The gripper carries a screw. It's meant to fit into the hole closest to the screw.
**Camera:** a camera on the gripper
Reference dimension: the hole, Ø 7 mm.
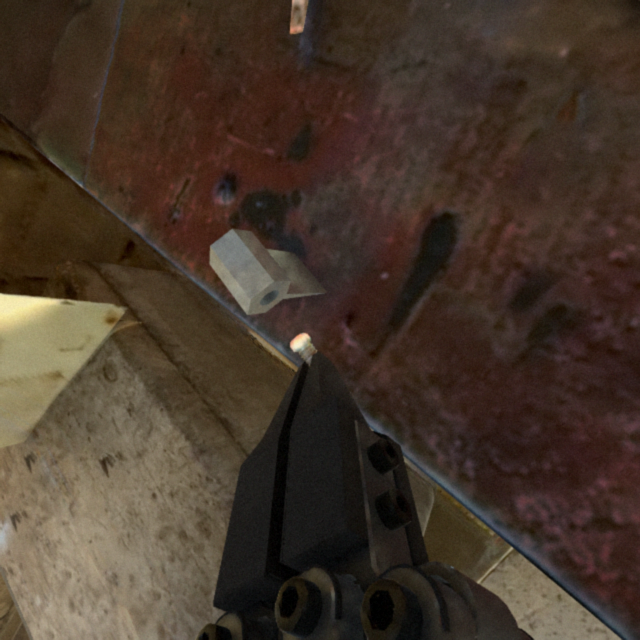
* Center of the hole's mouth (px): x=269, y=297
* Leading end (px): x=296, y=337
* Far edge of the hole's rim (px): x=272, y=301
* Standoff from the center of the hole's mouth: 16.5 mm
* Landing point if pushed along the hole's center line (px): x=265, y=296
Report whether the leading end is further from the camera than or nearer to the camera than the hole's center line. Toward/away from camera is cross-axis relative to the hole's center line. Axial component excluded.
Nearer
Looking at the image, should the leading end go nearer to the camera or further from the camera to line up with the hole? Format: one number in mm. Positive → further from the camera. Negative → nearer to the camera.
2.8
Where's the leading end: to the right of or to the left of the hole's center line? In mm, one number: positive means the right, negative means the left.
-0.9
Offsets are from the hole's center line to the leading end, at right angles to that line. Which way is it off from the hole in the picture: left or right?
Left
